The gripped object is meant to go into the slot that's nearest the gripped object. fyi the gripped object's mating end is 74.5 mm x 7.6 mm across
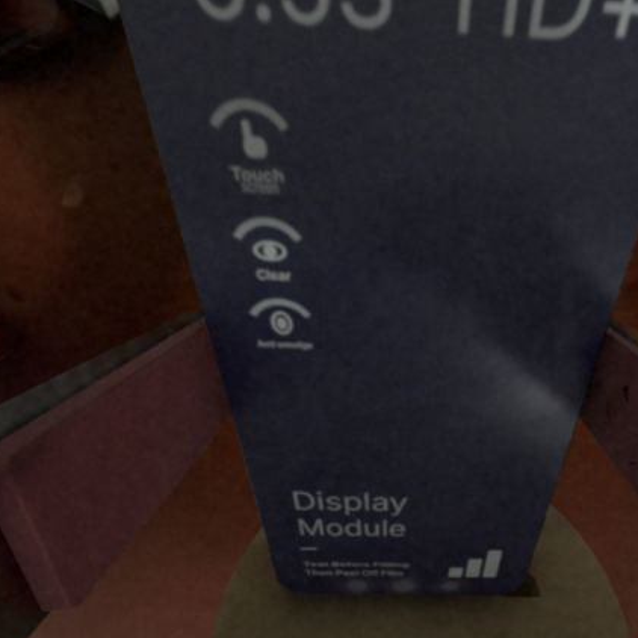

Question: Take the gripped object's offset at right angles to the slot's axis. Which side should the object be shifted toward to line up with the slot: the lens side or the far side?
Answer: the far side
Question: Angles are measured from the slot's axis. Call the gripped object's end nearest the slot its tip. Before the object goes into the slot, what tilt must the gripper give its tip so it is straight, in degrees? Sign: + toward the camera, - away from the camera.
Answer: +7°
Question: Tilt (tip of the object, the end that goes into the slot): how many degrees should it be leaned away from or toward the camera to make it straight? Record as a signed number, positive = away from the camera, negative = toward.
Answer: -7°
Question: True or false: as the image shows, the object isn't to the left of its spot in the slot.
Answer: False
